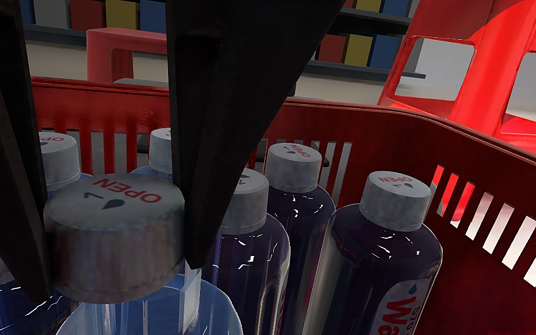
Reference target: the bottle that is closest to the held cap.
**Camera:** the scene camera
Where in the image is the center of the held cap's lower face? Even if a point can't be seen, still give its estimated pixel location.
(121, 260)
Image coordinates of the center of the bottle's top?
(153, 267)
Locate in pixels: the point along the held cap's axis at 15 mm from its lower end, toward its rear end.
(119, 211)
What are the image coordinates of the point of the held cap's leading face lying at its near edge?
(119, 304)
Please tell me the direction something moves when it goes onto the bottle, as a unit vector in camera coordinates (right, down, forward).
[-0.13, 0.92, 0.38]
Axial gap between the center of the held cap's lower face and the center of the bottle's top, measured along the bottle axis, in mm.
5 mm
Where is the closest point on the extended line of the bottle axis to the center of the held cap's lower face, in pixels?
(153, 253)
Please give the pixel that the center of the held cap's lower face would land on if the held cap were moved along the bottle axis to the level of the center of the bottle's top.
(122, 275)
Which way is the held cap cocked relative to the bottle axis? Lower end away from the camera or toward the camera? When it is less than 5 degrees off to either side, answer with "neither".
neither
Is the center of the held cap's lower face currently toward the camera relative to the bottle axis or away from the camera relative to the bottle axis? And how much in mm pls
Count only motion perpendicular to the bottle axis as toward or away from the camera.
toward, 2 mm
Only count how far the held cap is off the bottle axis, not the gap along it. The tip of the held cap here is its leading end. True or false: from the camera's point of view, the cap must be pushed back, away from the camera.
True
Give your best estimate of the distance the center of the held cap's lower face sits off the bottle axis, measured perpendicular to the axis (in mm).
8 mm
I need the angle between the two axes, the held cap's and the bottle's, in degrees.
1 degree
